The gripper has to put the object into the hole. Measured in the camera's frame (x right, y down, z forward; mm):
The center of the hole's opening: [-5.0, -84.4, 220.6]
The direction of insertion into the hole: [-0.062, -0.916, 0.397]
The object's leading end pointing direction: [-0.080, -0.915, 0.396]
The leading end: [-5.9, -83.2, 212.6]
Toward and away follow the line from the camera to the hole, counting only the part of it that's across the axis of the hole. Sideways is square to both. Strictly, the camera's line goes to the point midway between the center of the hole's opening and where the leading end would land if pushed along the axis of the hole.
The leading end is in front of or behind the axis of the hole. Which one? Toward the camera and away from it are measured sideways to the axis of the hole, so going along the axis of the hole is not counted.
in front
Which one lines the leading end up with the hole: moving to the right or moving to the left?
right
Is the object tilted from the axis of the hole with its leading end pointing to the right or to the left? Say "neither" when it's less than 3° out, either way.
neither
